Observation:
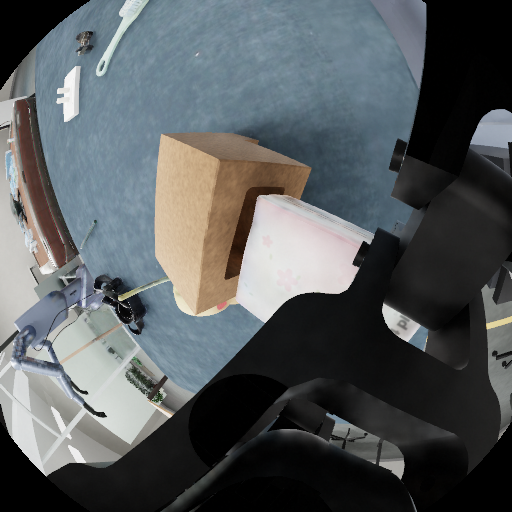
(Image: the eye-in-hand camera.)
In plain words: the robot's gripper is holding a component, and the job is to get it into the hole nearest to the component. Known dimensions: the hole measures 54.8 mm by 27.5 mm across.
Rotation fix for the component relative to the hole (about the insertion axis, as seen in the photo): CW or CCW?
CCW
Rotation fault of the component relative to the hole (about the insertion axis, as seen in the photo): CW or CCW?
CW
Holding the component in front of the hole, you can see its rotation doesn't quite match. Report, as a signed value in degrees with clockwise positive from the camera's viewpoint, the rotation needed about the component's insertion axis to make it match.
-4 degrees
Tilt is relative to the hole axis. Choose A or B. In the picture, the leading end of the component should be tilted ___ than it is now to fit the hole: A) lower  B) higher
B
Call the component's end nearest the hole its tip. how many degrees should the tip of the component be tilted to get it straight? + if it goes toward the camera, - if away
-2°
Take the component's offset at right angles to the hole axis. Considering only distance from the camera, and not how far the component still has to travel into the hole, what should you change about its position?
Move it farther from the camera
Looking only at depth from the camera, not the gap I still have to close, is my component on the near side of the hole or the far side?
It's on the near side.
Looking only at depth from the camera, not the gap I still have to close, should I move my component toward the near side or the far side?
Toward the far side.
